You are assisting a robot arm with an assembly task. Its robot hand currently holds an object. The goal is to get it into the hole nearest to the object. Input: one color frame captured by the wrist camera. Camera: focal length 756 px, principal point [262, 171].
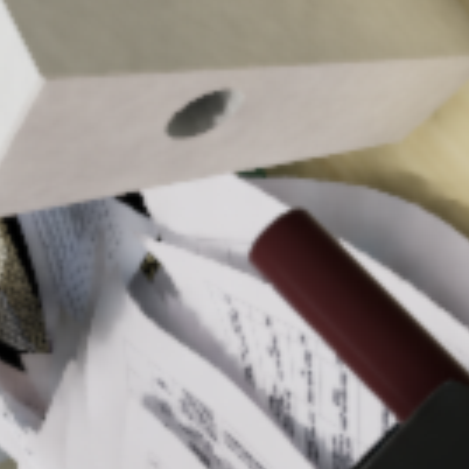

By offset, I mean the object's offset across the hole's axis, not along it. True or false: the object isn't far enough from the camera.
True

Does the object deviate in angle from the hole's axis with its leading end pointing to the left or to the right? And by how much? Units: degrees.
Left, 14°

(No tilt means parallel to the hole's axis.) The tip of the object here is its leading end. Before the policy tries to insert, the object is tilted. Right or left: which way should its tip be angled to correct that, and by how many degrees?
Right, 14 degrees

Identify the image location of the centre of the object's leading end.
[271, 228]

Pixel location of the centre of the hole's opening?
[205, 114]

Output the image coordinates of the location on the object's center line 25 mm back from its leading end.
[396, 357]

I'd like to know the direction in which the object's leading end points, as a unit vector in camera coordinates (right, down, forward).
[-0.68, -0.68, 0.27]

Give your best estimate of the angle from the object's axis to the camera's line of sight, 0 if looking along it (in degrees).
78°

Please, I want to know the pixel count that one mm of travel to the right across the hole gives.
6.1

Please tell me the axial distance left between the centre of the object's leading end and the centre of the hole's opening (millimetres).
24.1 mm

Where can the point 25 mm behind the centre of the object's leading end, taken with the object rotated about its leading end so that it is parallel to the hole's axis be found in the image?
[361, 384]

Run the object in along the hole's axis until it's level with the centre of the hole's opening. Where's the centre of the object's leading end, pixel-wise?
[195, 98]

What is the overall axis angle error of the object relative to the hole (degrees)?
14°
